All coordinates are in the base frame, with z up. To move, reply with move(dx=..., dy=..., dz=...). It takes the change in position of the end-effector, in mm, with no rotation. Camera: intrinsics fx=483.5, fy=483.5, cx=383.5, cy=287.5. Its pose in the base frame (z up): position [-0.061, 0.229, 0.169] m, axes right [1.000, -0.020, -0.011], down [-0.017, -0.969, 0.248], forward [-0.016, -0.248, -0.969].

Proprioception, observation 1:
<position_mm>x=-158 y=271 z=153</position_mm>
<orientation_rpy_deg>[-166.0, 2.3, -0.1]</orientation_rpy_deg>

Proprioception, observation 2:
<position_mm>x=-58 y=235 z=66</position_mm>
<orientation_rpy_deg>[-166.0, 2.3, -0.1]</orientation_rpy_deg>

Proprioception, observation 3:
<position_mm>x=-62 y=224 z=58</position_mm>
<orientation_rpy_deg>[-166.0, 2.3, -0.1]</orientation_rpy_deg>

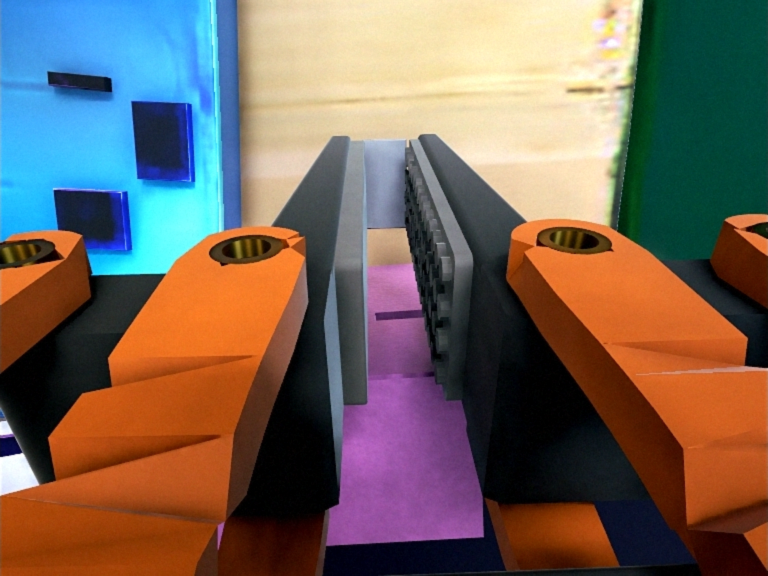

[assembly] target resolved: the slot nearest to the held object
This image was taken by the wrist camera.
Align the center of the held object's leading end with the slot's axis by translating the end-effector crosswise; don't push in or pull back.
move(dx=3, dy=0, dz=5)
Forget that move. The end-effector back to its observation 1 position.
move(dx=-96, dy=47, dz=95)
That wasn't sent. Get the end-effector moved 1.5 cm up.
move(dx=0, dy=0, dz=15)
